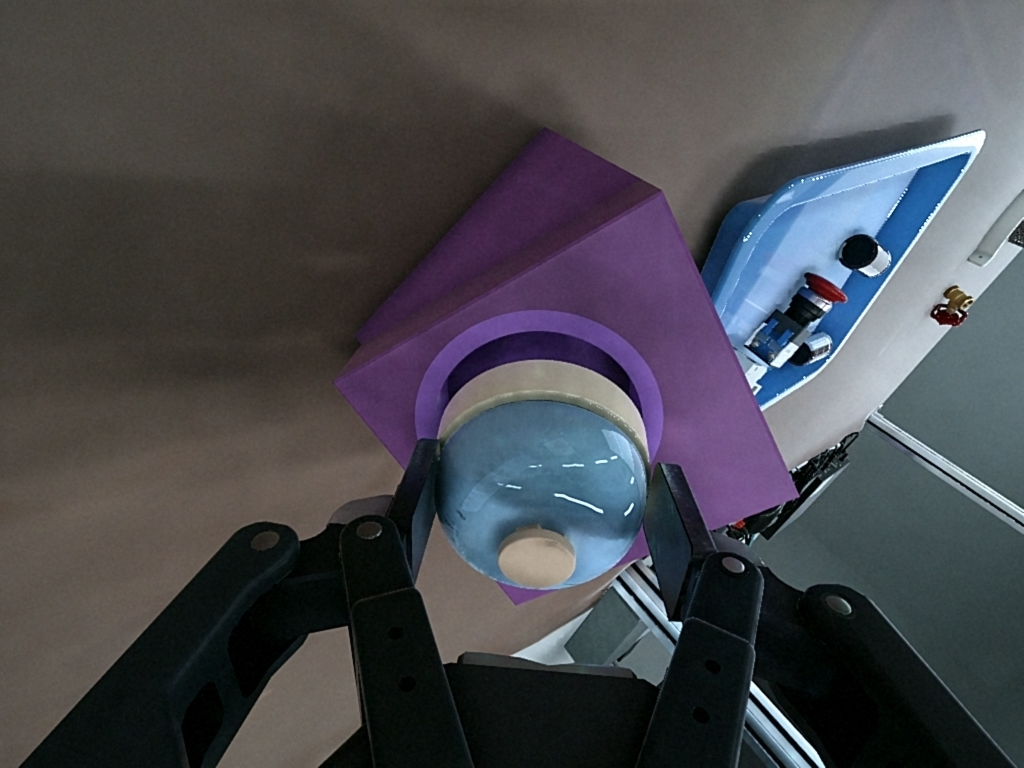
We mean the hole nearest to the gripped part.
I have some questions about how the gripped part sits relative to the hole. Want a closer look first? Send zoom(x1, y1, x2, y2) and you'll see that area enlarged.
zoom(320, 300, 670, 650)
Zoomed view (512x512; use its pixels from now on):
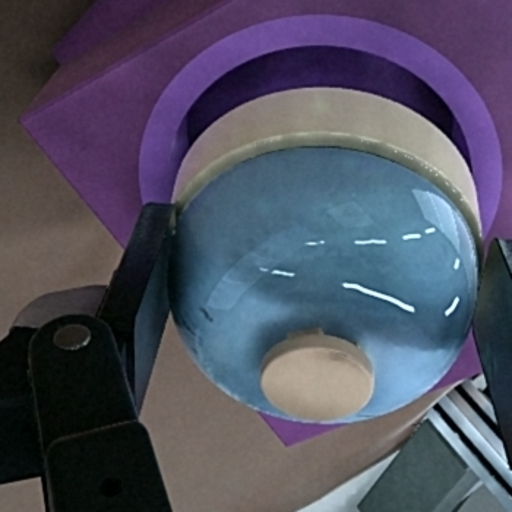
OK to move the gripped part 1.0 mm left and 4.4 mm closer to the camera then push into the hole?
Not yet. Swing the gripped part's tail end 6.6° closer to the camera, pivoting on its leading end. Then make that move, and push it straight in.
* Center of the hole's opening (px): (318, 187)
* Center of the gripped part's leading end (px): (323, 216)
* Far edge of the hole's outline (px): (318, 306)
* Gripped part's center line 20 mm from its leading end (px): (320, 281)
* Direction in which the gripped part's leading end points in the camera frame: [0.07, -0.55, 0.83]
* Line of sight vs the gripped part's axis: 40.2°
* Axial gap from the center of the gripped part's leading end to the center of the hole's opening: 4.9 mm
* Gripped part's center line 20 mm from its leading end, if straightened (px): (323, 272)
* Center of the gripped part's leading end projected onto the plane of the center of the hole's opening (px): (323, 204)
